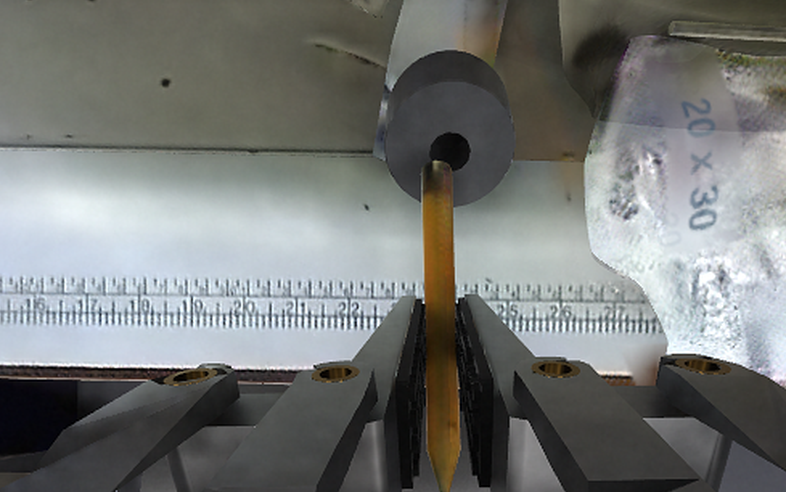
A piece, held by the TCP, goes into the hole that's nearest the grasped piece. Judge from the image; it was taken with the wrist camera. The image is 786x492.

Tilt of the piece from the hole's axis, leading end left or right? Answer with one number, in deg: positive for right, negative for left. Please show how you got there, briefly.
Leading end at (436, 169)
50 mm back along its center line: (439, 293)
If it were straight, that would be at (440, 269)
The difference has a component of 2.9 px left
At about 3.05 px/mm, that's 2.9 / 3.05 = 1.0 mm
Its tail end leans asin(1.0 / 50) = 1° that way, so its leading end points right
Answer: +1
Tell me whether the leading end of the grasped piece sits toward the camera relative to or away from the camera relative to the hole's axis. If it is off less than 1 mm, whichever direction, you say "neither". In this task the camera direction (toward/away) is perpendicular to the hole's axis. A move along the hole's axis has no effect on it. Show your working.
Leading end at (436, 169), hole at (449, 153)
Gap along the axis ≈ 8.7 mm
Pushed straight in, it lands at (435, 155)
Its miss has a component of 1.1 px away from the camera
Scale that way ≈ 2.53 px/mm
Offset = 1.1 / 2.53 = 0.4 mm
Answer: neither
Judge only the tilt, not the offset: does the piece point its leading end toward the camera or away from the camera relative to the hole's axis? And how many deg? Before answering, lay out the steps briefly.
If it were straight, the piece would be seen about 34° from end-on
It's seen about 49° from end-on
Its tail end leans 49 - 34 = 15° away from the camera, so its leading end points toward the camera
Answer: Toward, 15°
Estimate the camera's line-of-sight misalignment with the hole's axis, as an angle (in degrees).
32°
